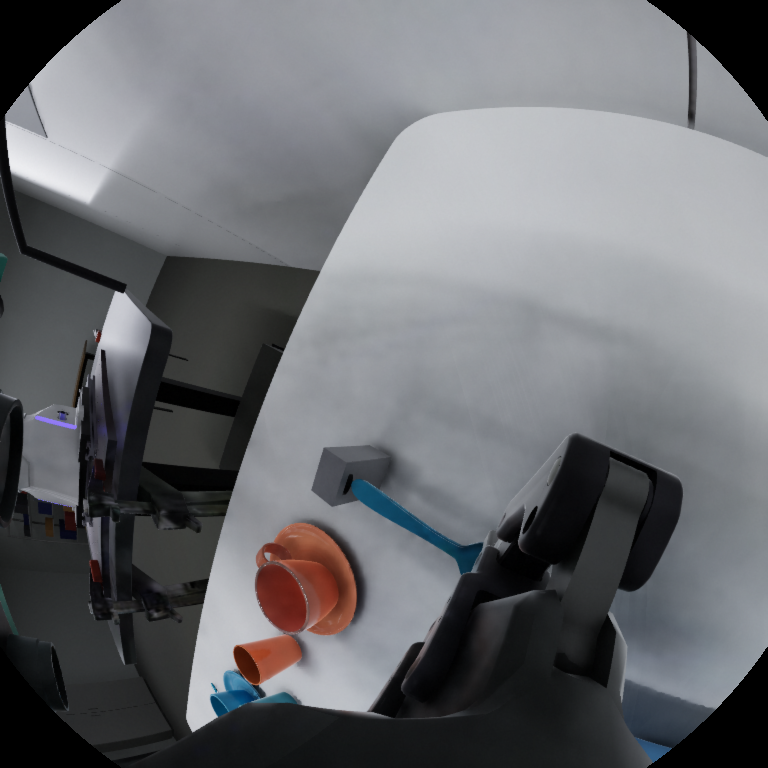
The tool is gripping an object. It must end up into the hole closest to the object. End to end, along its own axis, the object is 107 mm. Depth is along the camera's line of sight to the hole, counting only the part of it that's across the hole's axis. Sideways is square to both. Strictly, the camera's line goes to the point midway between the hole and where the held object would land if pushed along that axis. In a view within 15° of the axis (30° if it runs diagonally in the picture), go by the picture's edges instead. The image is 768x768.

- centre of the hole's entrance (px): (348, 484)
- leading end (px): (352, 483)
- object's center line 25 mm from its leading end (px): (386, 504)
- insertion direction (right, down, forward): [-0.75, -0.31, 0.58]
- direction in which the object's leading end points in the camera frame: [-0.76, -0.31, 0.56]
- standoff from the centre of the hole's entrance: 3.6 mm
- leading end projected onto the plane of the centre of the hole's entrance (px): (348, 480)

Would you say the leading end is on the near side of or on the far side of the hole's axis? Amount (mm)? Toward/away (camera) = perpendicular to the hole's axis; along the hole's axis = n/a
2.5 mm to the near side

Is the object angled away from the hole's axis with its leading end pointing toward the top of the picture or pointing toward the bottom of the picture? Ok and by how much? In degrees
0°

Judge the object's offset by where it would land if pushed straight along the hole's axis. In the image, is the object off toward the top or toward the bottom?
Top

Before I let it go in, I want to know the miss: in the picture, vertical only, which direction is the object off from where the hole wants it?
Up
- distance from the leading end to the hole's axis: 3.2 mm
